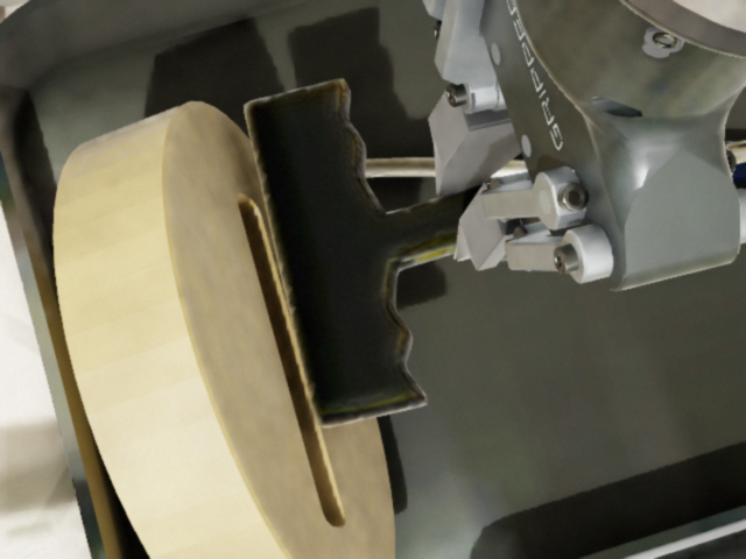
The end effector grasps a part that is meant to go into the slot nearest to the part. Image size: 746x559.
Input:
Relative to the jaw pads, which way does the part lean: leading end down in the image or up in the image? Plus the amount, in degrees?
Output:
3 deg up
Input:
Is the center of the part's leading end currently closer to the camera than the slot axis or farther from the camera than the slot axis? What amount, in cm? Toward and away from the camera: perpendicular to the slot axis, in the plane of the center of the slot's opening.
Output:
0.57 cm farther
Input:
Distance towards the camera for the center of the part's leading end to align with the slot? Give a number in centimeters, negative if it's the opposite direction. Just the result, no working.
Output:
+0.57
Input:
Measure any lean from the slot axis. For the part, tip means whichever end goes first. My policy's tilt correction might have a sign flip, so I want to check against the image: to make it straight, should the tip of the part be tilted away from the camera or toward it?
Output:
The tip should be tilted away from the camera.
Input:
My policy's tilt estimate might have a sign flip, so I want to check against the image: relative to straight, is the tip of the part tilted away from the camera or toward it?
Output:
The tip is tilted toward the camera.
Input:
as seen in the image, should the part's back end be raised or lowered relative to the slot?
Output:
it should be raised.
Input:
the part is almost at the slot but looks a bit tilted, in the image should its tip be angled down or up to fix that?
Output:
its tip should be angled down.
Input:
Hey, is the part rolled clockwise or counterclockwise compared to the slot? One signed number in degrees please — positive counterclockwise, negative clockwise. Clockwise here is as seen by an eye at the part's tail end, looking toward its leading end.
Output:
+1
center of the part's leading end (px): (280, 264)
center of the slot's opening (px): (290, 357)
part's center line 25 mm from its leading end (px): (379, 238)
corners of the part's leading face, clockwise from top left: (238, 100), (249, 115), (322, 430), (313, 424)
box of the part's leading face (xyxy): [238, 100, 322, 430]
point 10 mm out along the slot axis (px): (328, 344)
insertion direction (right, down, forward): [-0.92, 0.33, 0.22]
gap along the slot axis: 0.38 cm
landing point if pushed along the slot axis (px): (266, 270)
